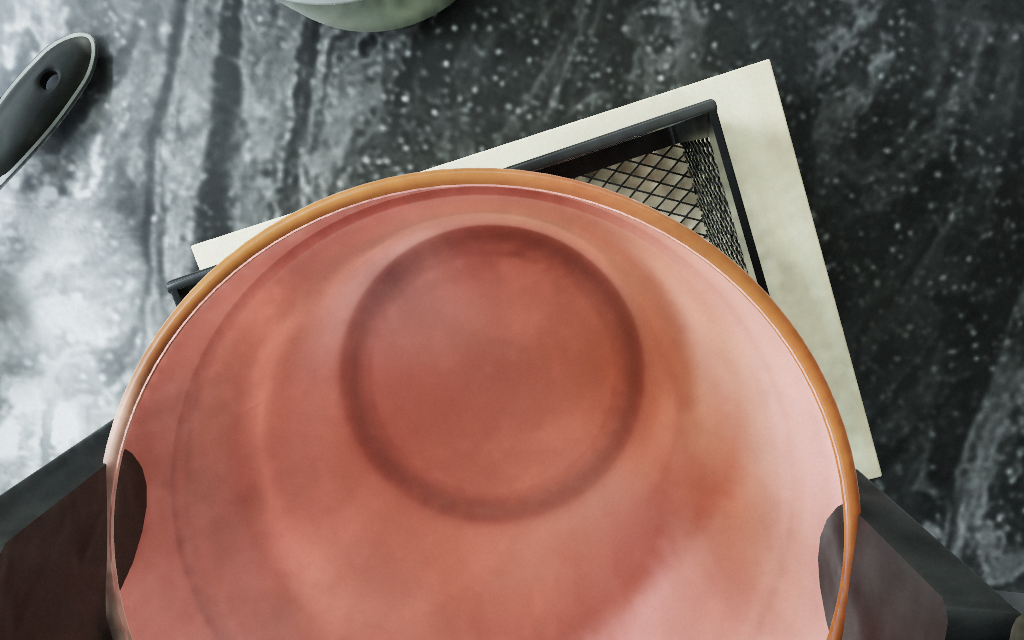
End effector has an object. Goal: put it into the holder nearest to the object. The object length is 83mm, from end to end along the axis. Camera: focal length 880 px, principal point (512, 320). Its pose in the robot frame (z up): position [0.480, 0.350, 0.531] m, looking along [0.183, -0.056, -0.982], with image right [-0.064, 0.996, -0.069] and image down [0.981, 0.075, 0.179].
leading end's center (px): (492, 374)
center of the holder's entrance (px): (510, 432)
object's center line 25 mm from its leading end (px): (489, 407)
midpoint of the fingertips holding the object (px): (485, 501)
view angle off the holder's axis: 18°
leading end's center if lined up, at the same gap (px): (508, 438)
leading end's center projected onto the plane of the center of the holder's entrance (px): (494, 369)

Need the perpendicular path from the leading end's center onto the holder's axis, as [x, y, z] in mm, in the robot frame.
[12.4, 3.9, 0.0]

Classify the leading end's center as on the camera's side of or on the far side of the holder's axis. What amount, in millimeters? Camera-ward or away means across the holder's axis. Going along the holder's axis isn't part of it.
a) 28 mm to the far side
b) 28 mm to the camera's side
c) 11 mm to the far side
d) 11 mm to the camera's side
d

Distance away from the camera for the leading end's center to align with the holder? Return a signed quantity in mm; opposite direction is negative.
+11

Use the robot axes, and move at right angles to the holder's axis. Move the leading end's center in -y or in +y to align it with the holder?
+y

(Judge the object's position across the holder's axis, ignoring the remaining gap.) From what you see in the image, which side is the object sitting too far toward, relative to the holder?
The left

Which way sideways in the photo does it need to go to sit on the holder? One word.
right

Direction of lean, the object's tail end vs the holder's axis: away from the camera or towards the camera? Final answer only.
towards

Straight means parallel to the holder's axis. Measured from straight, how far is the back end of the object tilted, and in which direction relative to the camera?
3°, toward the camera

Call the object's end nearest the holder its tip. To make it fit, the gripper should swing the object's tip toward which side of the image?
Right
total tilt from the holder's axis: 4°
